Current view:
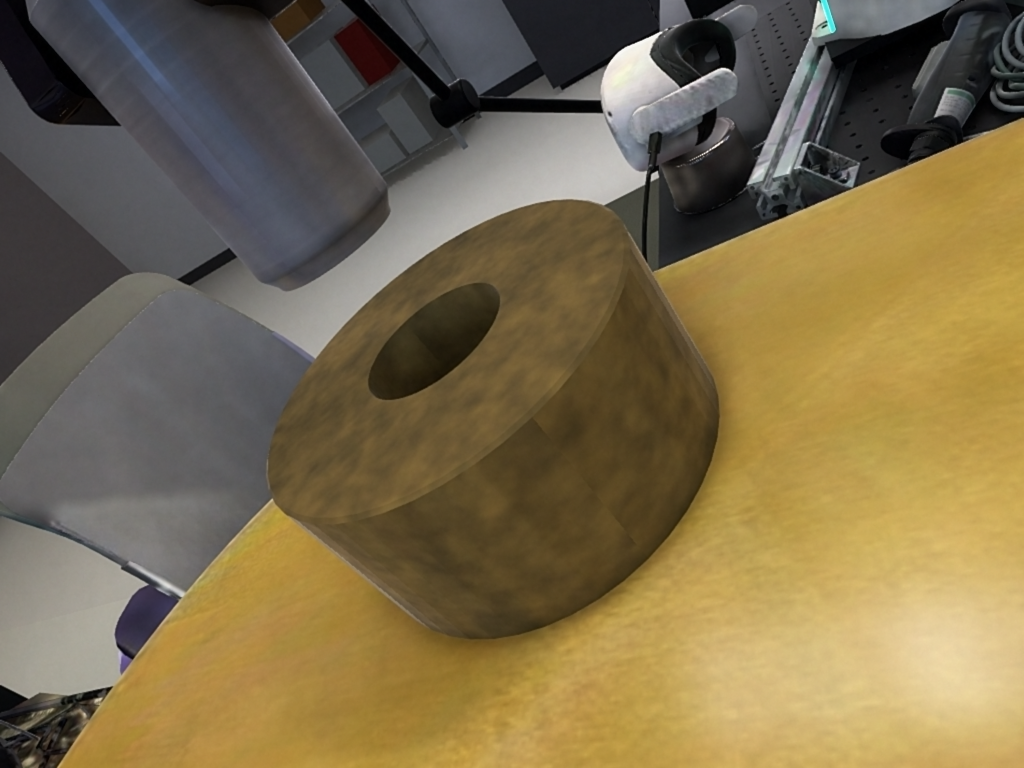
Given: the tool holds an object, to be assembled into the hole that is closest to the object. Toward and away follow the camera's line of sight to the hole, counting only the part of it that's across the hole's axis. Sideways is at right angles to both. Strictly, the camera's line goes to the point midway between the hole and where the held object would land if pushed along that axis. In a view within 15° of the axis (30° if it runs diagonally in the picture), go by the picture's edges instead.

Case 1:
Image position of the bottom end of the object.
[336, 248]

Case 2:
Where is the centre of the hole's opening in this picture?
[432, 338]

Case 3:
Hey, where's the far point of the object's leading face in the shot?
[328, 239]

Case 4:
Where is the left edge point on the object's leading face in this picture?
[280, 291]

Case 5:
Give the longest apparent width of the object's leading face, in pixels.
141 px

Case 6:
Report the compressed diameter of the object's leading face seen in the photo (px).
27 px

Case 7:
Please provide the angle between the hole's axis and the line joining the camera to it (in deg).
66 degrees

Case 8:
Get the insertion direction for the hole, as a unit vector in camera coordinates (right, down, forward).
[0.54, 0.66, 0.52]

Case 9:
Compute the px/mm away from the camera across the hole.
2.3

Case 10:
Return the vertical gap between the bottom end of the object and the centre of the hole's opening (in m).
0.0198 m

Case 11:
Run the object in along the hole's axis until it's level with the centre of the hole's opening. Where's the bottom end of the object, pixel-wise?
[405, 327]

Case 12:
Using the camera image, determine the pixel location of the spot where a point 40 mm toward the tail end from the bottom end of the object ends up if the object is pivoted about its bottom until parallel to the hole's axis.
[156, 42]

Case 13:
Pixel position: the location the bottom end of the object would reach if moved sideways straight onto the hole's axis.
[359, 253]

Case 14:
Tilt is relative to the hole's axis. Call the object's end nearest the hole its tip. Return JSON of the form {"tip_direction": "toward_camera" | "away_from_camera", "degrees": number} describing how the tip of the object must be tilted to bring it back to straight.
{"tip_direction": "away_from_camera", "degrees": 4}

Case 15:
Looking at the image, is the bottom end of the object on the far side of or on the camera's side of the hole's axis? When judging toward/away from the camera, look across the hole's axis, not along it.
far side

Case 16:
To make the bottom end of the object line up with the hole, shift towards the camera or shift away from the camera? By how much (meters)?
towards, 0.0118 m
